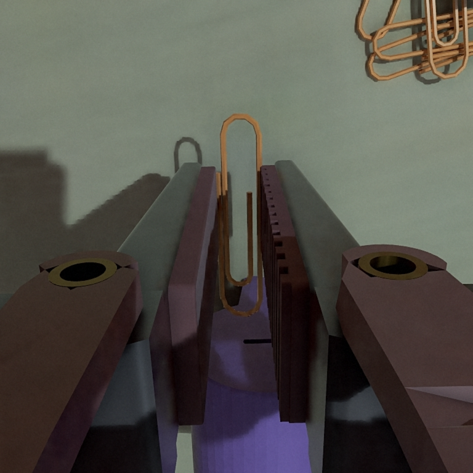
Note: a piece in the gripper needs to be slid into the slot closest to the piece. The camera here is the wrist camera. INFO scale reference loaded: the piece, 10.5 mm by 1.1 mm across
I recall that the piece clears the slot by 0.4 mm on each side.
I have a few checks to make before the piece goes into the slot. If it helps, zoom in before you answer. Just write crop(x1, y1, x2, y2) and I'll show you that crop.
crop(130, 150, 370, 390)
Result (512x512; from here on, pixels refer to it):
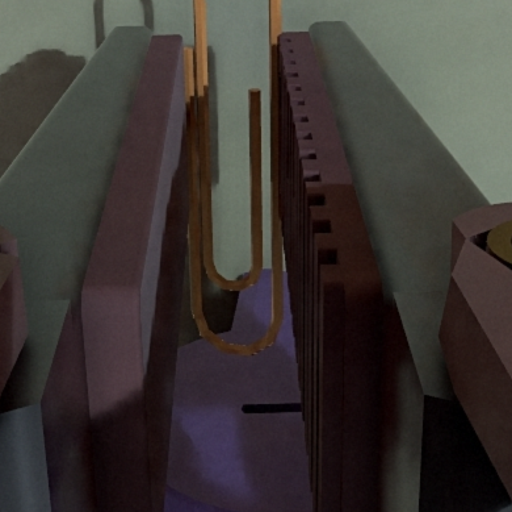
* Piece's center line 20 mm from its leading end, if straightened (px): x=234, y=187
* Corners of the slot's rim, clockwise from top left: x=240, y=404, x=337, y=401, x=338, y=410, x=241, y=413
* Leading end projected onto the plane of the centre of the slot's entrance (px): x=238, y=415
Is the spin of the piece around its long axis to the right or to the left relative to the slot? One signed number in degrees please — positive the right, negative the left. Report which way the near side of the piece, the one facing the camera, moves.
-16
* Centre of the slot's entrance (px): x=289, y=407
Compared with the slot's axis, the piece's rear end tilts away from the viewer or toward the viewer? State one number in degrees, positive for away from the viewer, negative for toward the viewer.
1
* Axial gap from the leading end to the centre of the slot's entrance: 8 mm
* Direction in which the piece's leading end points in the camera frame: [0.02, 0.93, 0.36]
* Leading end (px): x=237, y=354
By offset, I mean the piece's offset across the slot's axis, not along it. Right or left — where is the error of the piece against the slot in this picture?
Left
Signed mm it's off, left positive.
6 mm
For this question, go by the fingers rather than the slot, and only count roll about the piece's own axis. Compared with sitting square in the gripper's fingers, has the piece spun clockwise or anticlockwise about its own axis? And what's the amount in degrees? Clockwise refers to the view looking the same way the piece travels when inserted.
15° clockwise
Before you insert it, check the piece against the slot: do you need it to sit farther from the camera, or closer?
Farther
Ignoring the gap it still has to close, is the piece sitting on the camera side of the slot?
Yes
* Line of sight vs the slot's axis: 57°
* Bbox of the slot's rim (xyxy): [240, 401, 338, 413]
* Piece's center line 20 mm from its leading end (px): x=233, y=186
